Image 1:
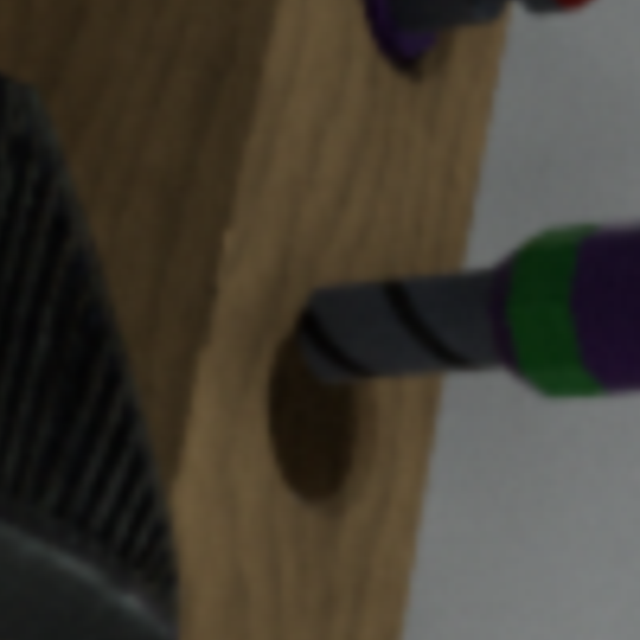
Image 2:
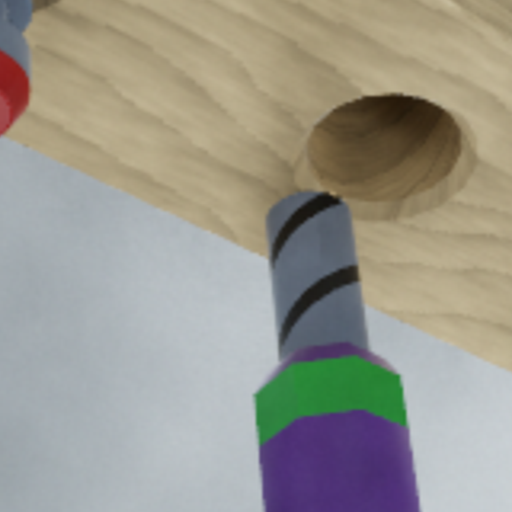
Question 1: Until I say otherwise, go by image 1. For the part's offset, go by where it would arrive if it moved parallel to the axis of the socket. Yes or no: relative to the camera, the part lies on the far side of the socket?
No
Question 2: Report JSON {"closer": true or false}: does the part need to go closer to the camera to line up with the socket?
{"closer": false}
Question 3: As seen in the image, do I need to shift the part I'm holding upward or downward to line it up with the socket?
downward
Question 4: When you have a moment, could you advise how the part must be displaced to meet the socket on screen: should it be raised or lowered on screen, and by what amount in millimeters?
Lowered, 7.5 mm
